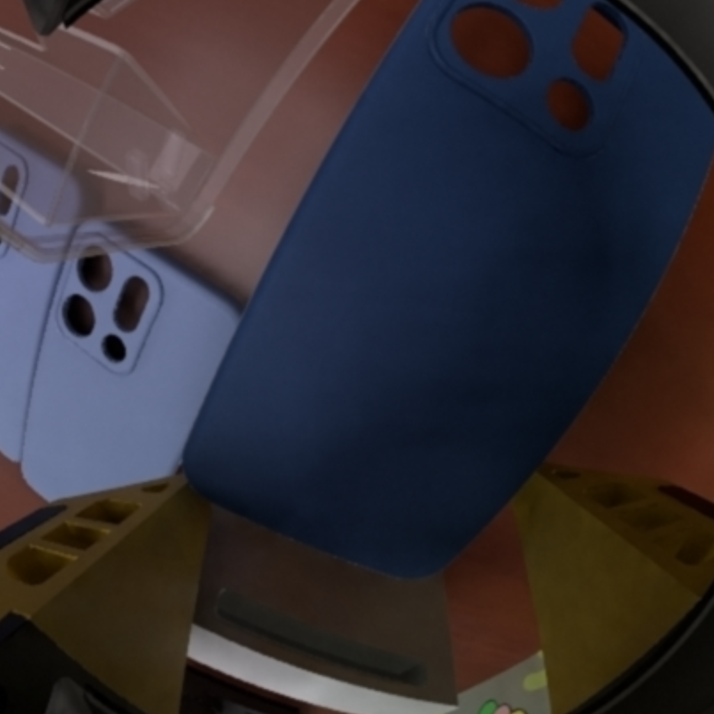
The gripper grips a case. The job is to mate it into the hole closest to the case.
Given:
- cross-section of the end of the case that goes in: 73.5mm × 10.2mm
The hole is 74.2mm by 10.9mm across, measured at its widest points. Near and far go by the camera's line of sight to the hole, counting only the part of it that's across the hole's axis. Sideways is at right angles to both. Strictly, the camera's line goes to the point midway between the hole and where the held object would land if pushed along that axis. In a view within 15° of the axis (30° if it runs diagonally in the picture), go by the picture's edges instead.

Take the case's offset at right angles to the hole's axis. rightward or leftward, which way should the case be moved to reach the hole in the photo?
rightward

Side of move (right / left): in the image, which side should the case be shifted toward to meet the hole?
Right

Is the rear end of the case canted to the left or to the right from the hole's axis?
Left

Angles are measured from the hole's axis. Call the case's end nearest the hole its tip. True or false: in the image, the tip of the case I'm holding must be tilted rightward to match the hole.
False

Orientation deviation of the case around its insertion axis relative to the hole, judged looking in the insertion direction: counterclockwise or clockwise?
counterclockwise
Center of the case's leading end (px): (306,535)
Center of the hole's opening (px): (331,647)
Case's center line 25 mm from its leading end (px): (355,469)
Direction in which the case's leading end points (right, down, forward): [-0.48, 0.83, 0.29]
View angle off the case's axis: 48°
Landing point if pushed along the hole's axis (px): (259,585)
